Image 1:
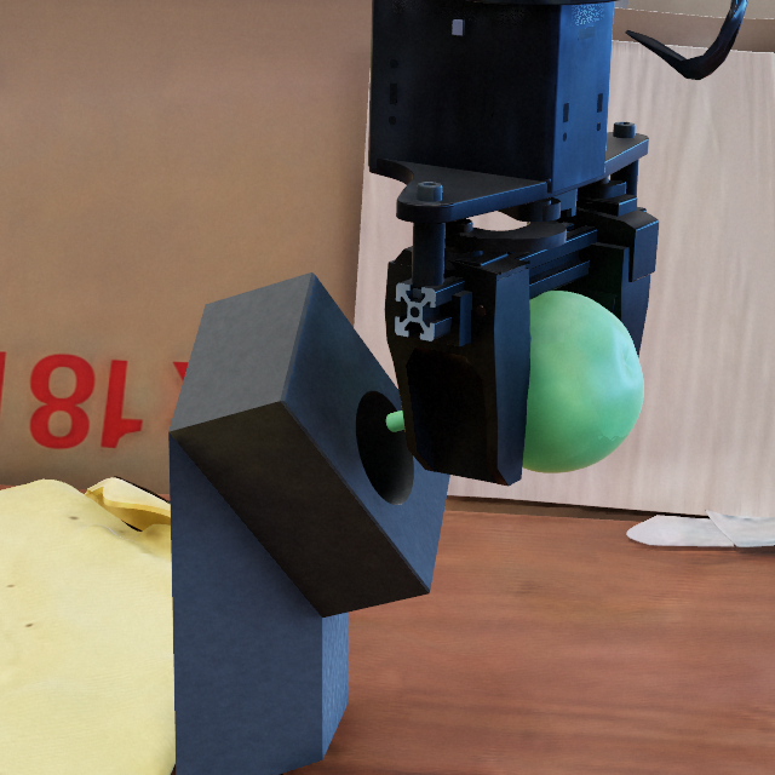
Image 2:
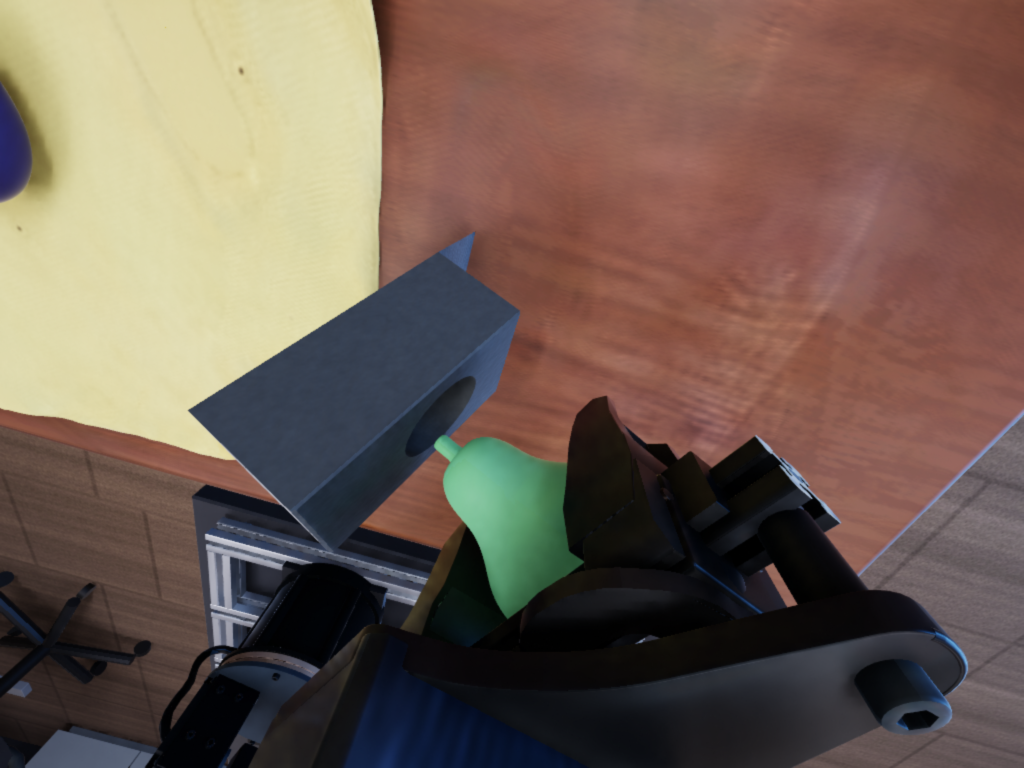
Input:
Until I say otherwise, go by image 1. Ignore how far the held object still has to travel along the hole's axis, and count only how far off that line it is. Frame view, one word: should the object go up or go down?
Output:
down
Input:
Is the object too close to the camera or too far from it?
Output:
Too close
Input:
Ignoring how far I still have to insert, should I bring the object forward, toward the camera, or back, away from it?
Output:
I should bring it back.
